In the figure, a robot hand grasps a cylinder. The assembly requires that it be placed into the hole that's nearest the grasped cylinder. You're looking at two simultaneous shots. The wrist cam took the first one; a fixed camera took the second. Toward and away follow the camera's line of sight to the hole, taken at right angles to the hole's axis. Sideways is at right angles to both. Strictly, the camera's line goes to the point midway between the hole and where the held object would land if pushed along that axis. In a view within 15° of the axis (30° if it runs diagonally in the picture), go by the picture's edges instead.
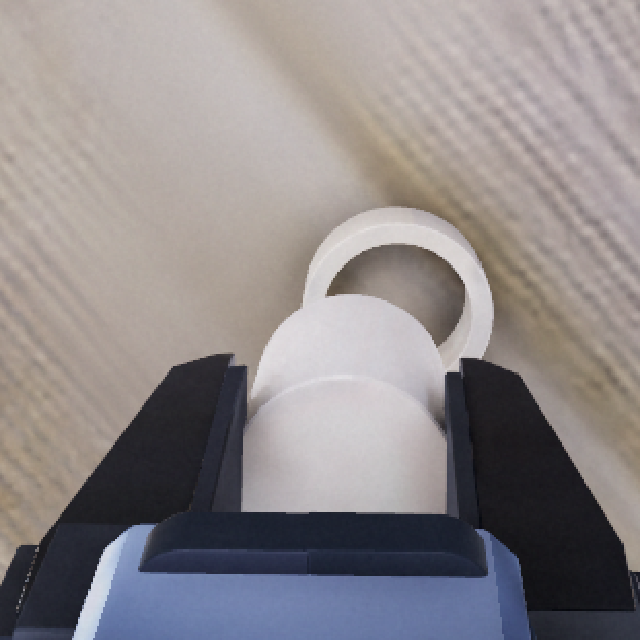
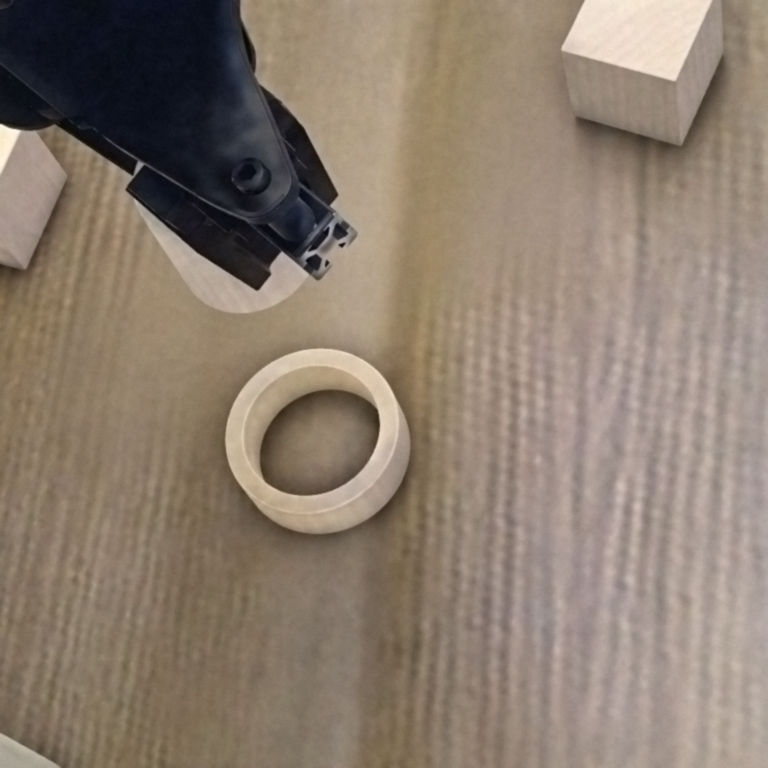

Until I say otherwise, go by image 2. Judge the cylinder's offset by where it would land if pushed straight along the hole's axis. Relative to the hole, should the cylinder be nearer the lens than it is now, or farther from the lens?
Nearer
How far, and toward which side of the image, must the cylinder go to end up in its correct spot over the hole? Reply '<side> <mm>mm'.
left 8.7mm
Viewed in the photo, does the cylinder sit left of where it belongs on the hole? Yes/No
No
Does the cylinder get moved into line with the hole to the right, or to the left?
left
